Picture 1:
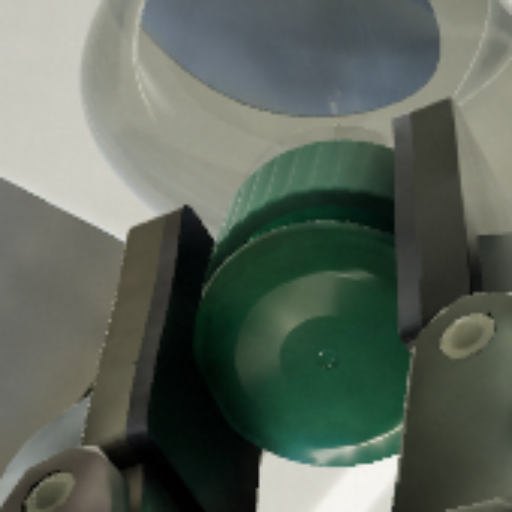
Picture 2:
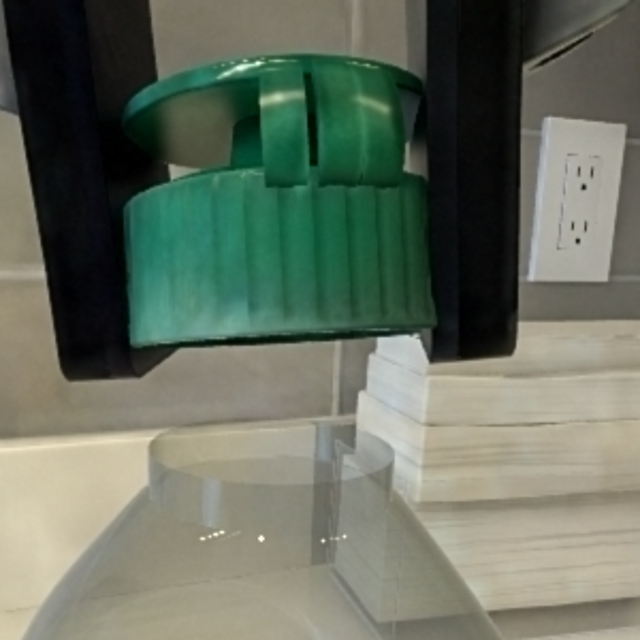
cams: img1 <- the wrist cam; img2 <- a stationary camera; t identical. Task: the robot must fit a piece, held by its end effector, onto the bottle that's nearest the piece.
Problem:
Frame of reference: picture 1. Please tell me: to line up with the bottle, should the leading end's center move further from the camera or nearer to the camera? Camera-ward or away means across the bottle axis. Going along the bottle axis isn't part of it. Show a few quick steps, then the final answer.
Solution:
Picture 1: leading end at (347, 257), bottle at (336, 207)
Picture 2: leading end at (289, 339), bottle at (270, 488)
Let g be the gap along the axis, d the offset away from picture 1's camera, and s the offset to the right in picture 1
s ≈ 0.6 mm
In picture 1 it looks 5.8 mm out along the axis: 0.53 g + 0.85 d = 5.8
In picture 2 it looks 14.0 mm out along the axis: 0.95 g - 0.29 d - 0.14 s = 14.0
Solving: g = 14.2 mm, d = -2.0 mm
=> further
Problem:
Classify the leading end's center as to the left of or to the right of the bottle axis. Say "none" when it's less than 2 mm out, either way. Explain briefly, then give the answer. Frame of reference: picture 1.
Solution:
Leading end at (347, 257), bottle at (336, 207)
Gap along the axis ≈ 14.3 mm
Pushed straight on, it lands at (339, 192)
Its miss has a component of 4.7 px to the right
Scale that way ≈ 8.16 px/mm
Offset = 4.7 / 8.16 = 0.6 mm
=> none
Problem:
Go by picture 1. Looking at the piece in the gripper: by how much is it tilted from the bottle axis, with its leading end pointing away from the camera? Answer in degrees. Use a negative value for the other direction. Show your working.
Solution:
Leading end at (347, 257)
20 mm back along its center line: (329, 348)
If it were straight, that would be at (360, 363)
The difference has a component of 17.1 px nearer to the camera
At about 7.9 px/mm, that's 17.1 / 7.9 = 2.2 mm
Its tail end leans asin(2.2 / 20) = 6° that way, so its leading end points further from the camera
=> 6
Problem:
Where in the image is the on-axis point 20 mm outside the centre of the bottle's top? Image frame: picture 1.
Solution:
(347, 301)
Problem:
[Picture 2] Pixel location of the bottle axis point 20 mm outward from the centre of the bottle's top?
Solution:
(276, 278)
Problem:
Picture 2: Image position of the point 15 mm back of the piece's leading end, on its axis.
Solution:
(281, 177)
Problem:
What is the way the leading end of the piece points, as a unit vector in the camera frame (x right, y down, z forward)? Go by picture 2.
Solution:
[0.06, 1.00, 0.06]
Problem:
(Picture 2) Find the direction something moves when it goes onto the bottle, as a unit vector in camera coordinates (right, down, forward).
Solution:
[-0.03, 0.97, 0.23]
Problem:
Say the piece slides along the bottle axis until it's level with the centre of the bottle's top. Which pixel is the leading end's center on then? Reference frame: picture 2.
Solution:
(285, 484)
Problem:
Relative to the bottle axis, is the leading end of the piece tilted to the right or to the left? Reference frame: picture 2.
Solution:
right
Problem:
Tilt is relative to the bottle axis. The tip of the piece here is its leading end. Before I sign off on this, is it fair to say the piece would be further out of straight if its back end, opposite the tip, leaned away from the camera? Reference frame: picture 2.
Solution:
Yes
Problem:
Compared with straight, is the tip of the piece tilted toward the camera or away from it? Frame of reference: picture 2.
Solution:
The tip is tilted 9° toward the camera.
